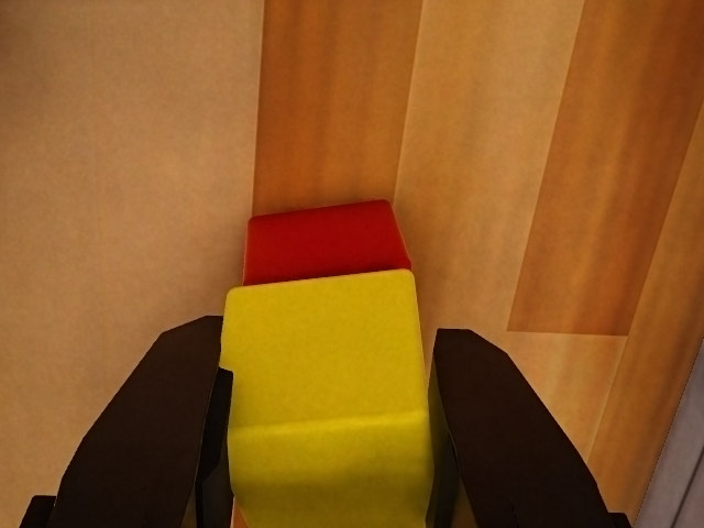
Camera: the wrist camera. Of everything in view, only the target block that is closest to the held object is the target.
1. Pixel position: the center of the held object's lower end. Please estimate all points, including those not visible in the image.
(332, 336)
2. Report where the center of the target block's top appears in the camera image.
(336, 343)
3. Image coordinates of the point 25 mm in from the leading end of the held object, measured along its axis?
(332, 461)
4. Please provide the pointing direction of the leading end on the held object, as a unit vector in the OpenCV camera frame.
[-0.02, -0.68, 0.73]
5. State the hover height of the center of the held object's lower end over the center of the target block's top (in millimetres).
7 mm
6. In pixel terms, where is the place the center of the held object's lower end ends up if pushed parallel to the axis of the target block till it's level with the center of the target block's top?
(329, 315)
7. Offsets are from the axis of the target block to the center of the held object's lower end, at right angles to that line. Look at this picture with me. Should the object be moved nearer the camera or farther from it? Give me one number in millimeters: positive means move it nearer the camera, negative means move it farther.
-6 mm
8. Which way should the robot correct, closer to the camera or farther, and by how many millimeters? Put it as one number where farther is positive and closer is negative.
+6 mm
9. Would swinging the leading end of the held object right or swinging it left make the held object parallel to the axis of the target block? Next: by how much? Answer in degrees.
Left, 6°
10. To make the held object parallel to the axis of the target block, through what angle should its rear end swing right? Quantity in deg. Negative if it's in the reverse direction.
+6
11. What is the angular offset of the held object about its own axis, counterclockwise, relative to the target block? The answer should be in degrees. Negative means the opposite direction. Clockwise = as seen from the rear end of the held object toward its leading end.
+3
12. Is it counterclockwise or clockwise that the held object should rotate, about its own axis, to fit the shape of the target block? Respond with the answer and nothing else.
Clockwise
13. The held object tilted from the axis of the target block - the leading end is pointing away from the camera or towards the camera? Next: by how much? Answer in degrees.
Towards, 14°
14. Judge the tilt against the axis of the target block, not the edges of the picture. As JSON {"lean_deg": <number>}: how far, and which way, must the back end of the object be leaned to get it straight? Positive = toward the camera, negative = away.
{"lean_deg": 14}
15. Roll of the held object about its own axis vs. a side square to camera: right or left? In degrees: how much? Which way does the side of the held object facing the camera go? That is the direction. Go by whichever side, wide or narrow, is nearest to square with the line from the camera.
Left, 9°
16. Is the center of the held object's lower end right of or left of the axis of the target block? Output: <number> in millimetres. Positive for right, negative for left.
0
